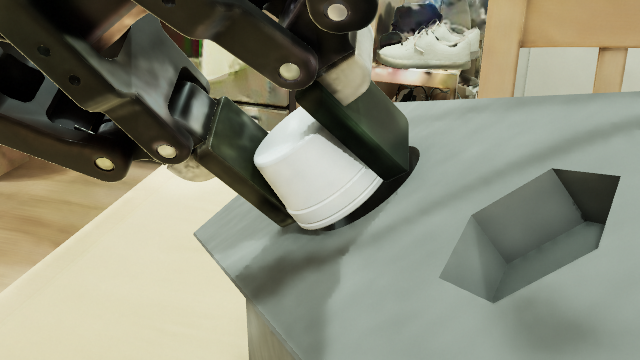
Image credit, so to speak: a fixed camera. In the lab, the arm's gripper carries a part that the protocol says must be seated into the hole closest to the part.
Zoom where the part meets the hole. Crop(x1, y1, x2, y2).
crop(240, 50, 490, 300)
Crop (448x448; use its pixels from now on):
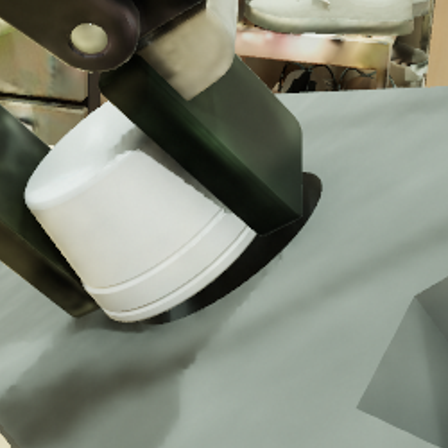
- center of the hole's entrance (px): [225, 246]
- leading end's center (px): [187, 248]
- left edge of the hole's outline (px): [134, 316]
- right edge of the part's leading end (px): [268, 182]
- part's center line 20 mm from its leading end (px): [109, 154]
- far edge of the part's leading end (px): [165, 218]
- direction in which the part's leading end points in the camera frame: [0.60, 0.72, 0.35]
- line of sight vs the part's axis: 68 deg
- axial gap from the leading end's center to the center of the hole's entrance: 0.0034 m
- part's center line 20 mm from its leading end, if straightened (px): [110, 150]

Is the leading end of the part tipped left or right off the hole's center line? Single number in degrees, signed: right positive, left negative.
1

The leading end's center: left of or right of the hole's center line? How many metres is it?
left, 0.0049 m

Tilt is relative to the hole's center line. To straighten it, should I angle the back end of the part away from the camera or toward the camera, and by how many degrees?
Away from the camera, 5 degrees

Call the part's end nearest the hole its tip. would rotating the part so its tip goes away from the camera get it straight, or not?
no
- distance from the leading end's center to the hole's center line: 0.0049 m
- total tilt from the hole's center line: 5 deg
